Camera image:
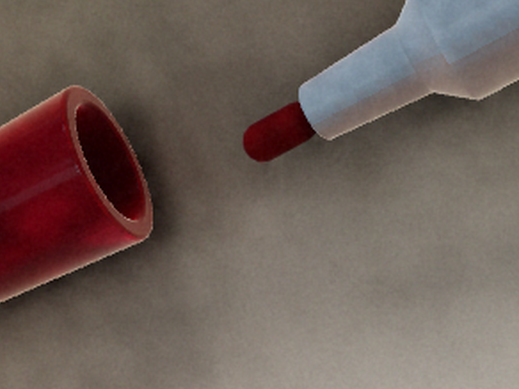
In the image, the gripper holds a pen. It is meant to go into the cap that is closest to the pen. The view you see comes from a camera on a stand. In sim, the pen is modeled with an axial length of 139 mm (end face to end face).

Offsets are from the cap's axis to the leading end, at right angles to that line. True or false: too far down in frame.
True
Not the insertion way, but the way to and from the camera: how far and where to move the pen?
7.6 mm farther from the camera
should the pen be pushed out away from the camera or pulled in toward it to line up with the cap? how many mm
pushed out away from the camera, 7.6 mm
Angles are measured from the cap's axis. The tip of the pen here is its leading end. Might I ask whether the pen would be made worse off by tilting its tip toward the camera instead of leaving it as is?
No
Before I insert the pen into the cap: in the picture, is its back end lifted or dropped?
Lifted
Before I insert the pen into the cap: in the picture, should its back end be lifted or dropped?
Dropped
